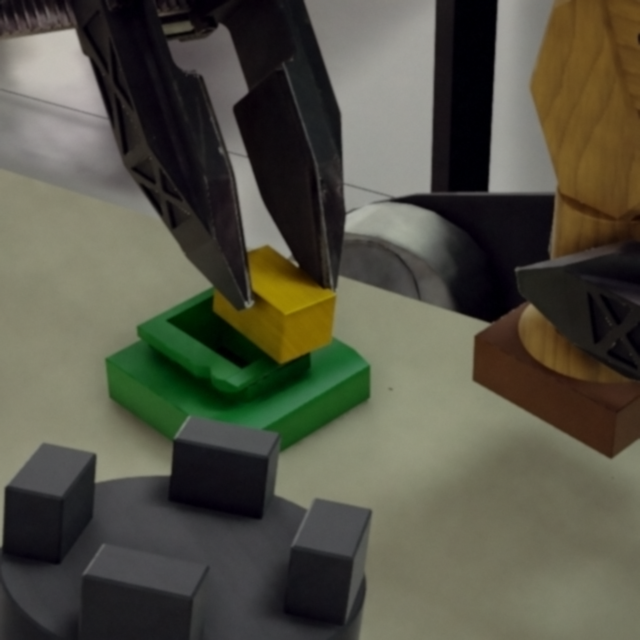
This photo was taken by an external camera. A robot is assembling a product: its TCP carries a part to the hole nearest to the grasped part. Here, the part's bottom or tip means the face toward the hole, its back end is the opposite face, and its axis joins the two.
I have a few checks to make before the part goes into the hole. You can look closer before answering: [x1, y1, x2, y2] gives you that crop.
[90, 120, 470, 500]
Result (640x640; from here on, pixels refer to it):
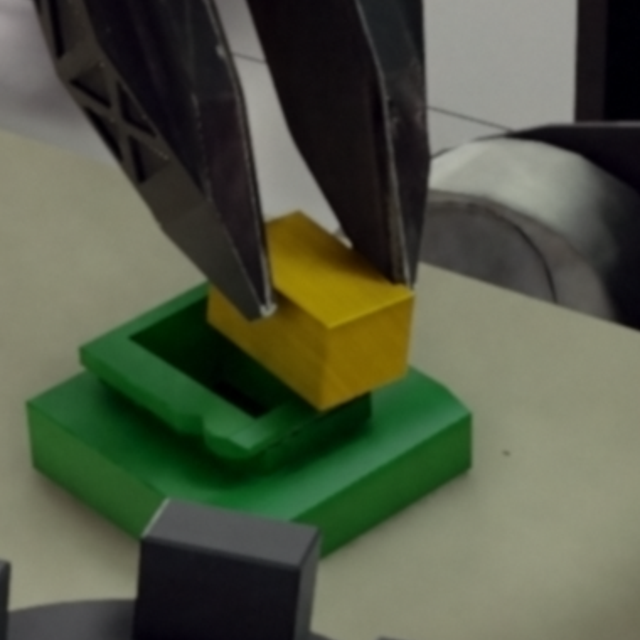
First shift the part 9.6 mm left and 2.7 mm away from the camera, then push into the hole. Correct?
No. Swing the part's back end 6° left, pivoting on its bottom. Roll it 4° counterclockwise, as seen from its back end. Then make that move, and push it straight in.
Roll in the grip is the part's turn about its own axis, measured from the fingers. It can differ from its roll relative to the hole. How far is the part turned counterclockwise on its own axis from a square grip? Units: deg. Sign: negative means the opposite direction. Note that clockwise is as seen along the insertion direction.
9
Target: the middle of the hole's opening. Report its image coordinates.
(236, 352)
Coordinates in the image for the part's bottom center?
(305, 350)
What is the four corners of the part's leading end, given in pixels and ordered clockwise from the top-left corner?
(203, 322), (292, 289), (409, 378), (319, 415)
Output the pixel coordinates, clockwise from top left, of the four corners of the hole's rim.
(124, 337), (219, 288), (350, 367), (255, 420)
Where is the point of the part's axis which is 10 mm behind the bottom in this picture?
(311, 290)
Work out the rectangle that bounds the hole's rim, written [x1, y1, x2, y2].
[124, 288, 350, 420]
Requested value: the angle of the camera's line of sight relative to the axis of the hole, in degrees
55°
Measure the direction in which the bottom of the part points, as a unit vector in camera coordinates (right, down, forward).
[-0.09, 0.82, 0.56]
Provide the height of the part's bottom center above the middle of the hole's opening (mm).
1.7 mm
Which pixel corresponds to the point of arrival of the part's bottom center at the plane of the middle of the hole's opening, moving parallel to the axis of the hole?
(306, 360)
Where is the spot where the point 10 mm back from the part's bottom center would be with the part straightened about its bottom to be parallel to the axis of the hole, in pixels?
(303, 290)
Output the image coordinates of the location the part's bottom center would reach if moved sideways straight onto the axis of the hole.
(236, 342)
